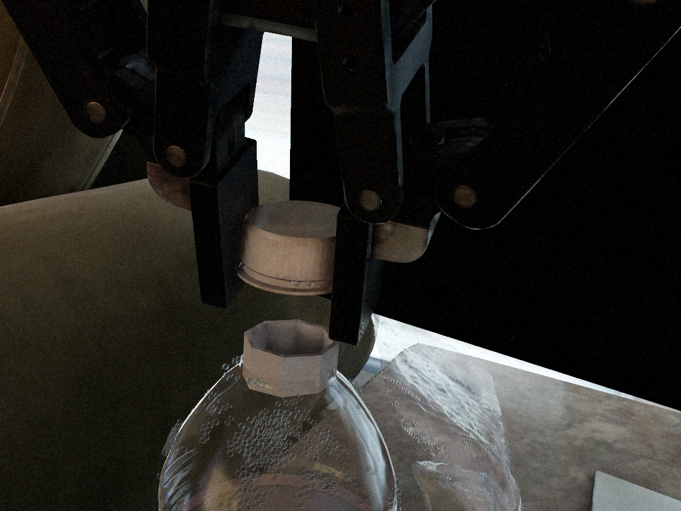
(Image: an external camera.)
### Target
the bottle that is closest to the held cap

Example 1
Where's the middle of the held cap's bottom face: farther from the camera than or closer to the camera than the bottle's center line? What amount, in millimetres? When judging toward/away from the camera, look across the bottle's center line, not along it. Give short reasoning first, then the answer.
Leading end at (297, 270), bottle at (291, 337)
Gap along the axis ≈ 20.2 mm
Pushed straight on, it lands at (292, 345)
Its miss has a component of 8.2 px closer to the camera
Scale that way ≈ 1.6 px/mm
Offset = 8.2 / 1.6 = 5.1 mm
So: closer, 5.1 mm
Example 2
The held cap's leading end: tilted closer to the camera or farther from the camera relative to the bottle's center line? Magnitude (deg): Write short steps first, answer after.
If it were straight, the held cap would be seen about 71° from end-on
It's seen about 67° from end-on
Its top leans 71 - 67 = 4° closer to the camera, so its leading end points farther from the camera
So: farther, 4 degrees
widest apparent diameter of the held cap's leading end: 123 px
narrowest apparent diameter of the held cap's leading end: 49 px
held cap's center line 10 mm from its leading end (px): (299, 232)
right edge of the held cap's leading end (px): (358, 274)
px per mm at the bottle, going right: 3.8
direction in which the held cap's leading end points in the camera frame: [-0.08, 0.92, 0.38]
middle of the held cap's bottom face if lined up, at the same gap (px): (296, 264)
